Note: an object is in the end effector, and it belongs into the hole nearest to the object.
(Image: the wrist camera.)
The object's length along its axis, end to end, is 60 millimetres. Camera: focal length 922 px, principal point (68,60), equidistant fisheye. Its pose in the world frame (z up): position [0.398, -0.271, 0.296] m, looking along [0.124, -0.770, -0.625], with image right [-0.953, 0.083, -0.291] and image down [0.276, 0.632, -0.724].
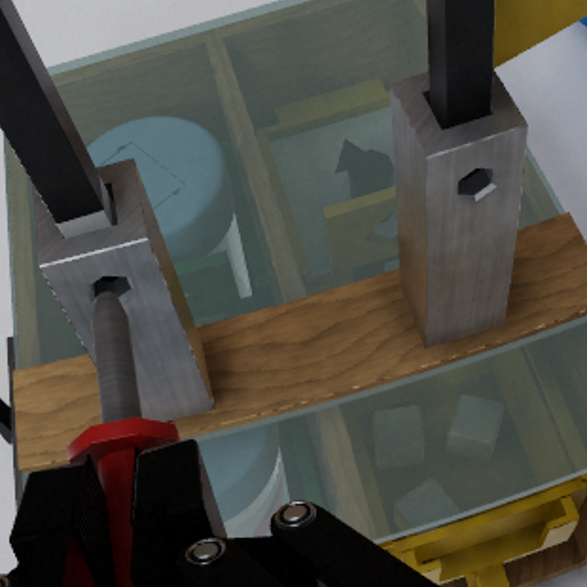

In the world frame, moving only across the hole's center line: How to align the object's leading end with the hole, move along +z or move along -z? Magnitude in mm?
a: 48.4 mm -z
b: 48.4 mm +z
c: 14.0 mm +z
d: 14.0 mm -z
d
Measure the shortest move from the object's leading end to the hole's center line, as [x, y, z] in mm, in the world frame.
[1.7, 0.0, -14.0]
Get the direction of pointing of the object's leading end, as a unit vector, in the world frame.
[-0.01, -1.00, 0.01]
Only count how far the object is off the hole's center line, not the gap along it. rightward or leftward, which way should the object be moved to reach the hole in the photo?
rightward
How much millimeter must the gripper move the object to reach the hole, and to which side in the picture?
0.8 mm to the right
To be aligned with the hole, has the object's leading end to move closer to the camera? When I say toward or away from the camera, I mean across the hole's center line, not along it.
no
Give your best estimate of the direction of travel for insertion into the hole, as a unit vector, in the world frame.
[0.00, -1.00, 0.00]
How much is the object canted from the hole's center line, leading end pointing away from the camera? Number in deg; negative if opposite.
-1
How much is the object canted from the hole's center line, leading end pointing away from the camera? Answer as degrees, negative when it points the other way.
-1
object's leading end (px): (106,295)
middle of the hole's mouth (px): (110,290)
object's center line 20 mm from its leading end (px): (120,402)
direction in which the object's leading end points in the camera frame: [-0.08, -0.64, 0.76]
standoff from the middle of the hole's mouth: 11.2 mm
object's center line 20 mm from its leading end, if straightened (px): (121,401)
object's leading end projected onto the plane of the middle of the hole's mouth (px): (99,243)
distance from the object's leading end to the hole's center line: 14.1 mm
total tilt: 1°
